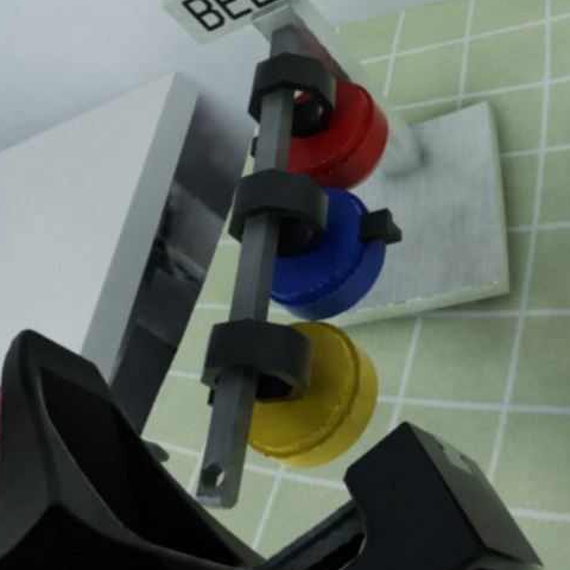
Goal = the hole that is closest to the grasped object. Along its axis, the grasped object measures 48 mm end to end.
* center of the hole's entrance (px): (212, 475)
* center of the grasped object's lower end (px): (166, 457)
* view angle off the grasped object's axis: 47°
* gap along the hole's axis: 15.8 mm
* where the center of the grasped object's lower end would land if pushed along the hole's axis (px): (205, 474)

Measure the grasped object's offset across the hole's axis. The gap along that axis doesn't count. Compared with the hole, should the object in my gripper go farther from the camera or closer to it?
It should go closer to the camera.

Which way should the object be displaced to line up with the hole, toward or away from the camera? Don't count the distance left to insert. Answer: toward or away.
toward
